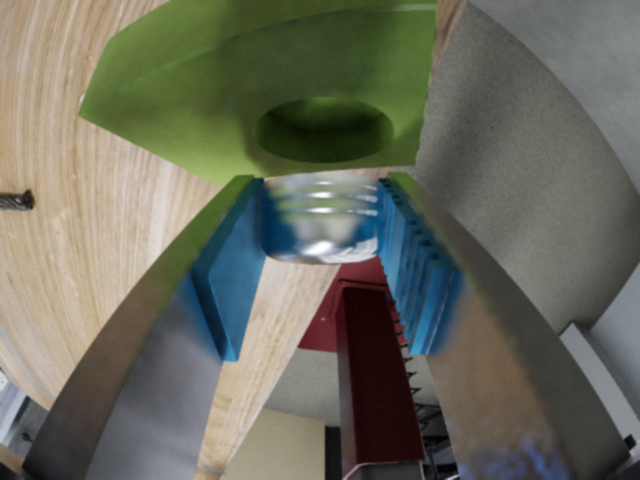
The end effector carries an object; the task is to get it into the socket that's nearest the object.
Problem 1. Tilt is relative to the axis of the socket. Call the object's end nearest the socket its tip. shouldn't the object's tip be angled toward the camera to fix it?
no
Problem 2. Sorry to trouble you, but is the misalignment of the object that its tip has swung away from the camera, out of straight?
No
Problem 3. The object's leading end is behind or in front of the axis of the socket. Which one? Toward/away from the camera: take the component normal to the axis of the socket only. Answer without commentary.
behind
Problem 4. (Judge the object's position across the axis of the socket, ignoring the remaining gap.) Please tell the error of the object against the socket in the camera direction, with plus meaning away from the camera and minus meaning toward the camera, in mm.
+5.6 mm
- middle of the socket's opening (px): [323, 137]
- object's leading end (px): [322, 187]
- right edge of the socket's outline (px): [392, 138]
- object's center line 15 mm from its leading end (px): [322, 241]
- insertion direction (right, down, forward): [-0.01, -0.99, 0.12]
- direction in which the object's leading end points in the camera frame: [0.00, -1.00, 0.01]
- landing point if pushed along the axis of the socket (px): [321, 145]
